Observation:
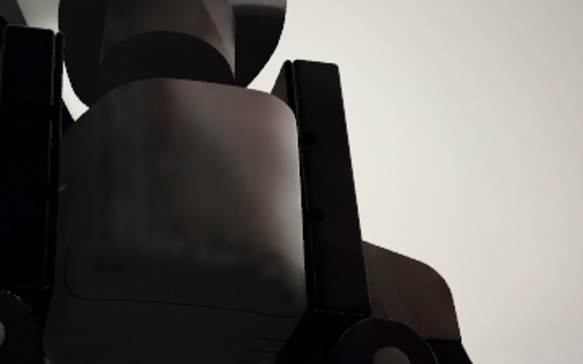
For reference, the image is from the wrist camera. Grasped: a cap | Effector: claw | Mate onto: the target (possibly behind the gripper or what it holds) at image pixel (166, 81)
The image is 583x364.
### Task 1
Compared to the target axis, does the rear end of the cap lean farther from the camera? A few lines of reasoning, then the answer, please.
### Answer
Leading end at (167, 176)
20 mm back along its center line: (167, 326)
If it were straight, that would be at (158, 312)
The difference has a component of 16.4 px farther from the camera
At about 4.51 px/mm, that's 16.4 / 4.51 = 3.6 mm
Its rear end leans asin(3.6 / 20) = 10° that way, so its leading end points closer to the camera
=> yes

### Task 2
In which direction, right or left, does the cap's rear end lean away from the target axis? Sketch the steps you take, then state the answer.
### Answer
Leading end at (167, 176)
20 mm back along its center line: (167, 326)
If it were straight, that would be at (158, 312)
The difference has a component of 9.7 px right
At about 8.6 px/mm, that's 9.7 / 8.6 = 1.1 mm
Its rear end leans asin(1.1 / 20) = 3° that way, so its leading end points left
=> right

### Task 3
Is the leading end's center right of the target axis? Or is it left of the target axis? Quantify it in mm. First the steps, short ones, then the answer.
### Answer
Leading end at (167, 176), target at (166, 81)
Gap along the axis ≈ 14.1 mm
Pushed straight on, it lands at (173, 95)
Its miss has a component of 8.0 px right
Scale that way ≈ 7.49 px/mm
Offset = 8.0 / 7.49 = 1.1 mm
=> right, 1.1 mm

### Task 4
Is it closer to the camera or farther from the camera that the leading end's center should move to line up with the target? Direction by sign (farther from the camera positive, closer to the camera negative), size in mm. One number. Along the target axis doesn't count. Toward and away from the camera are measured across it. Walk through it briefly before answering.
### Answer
Leading end at (167, 176), target at (166, 81)
Gap along the axis ≈ 14.1 mm
Pushed straight on, it lands at (173, 95)
Its miss has a component of 13.9 px farther from the camera
Scale that way ≈ 5.15 px/mm
Offset = 13.9 / 5.15 = 2.7 mm
=> -2.7
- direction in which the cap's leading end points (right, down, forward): [0.00, -0.88, 0.48]
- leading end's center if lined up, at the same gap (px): (160, 162)
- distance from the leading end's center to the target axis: 2.9 mm
